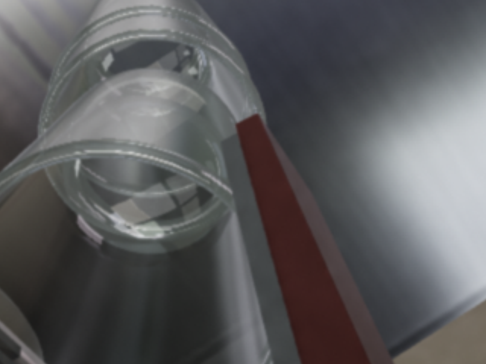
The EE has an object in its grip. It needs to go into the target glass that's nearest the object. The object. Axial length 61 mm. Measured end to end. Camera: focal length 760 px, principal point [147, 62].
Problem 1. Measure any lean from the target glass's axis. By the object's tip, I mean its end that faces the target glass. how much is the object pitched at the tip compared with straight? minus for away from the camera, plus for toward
-3°

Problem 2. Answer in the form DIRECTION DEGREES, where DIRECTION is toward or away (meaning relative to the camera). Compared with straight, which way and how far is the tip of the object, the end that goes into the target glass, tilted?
away 3

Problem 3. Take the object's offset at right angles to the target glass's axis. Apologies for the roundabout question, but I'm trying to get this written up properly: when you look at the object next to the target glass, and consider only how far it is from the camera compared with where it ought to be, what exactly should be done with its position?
Move it closer to the camera

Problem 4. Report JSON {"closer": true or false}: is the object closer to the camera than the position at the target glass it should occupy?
{"closer": false}

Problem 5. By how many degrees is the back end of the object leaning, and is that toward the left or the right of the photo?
7°, toward the left.
